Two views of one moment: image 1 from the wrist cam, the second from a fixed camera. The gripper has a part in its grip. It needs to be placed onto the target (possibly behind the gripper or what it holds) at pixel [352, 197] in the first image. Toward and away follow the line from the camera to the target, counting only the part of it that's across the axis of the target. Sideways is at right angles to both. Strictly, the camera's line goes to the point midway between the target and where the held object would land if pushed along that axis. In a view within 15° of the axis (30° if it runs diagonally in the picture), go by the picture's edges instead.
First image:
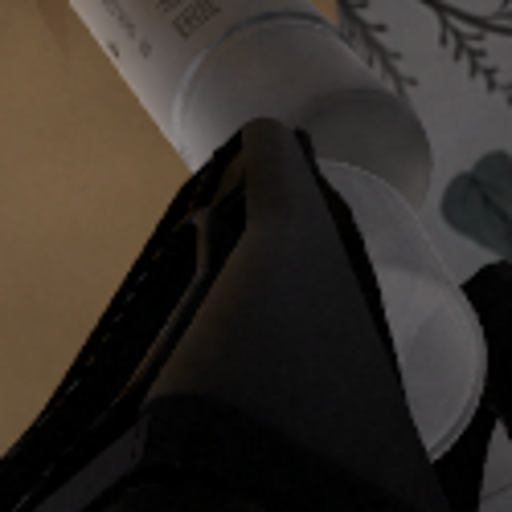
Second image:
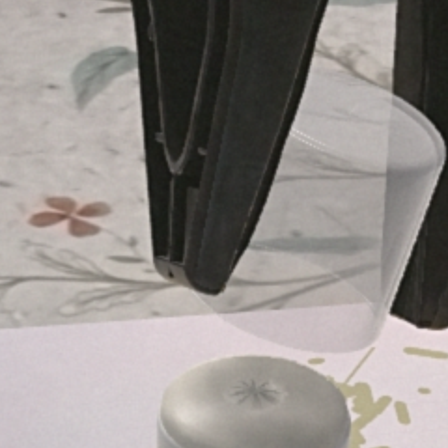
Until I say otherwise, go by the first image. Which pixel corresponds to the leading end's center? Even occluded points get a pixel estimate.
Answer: (307, 273)
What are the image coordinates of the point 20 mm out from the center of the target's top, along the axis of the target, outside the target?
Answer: (437, 290)
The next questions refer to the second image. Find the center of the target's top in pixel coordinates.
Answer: (255, 390)
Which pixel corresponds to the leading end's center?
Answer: (279, 296)
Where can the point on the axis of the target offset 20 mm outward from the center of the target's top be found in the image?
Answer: (262, 248)
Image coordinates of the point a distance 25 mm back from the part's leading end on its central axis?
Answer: (347, 116)
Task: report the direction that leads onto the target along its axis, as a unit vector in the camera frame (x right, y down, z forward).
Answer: [-0.08, 0.81, 0.58]
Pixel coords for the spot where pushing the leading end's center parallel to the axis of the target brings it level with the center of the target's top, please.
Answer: (277, 350)
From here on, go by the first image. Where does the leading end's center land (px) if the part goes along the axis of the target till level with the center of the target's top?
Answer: (278, 236)
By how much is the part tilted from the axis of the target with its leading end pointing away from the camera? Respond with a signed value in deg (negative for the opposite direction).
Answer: 16
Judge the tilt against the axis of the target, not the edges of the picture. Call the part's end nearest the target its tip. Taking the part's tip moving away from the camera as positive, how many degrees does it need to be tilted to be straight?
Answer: -16°
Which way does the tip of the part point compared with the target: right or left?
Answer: Right
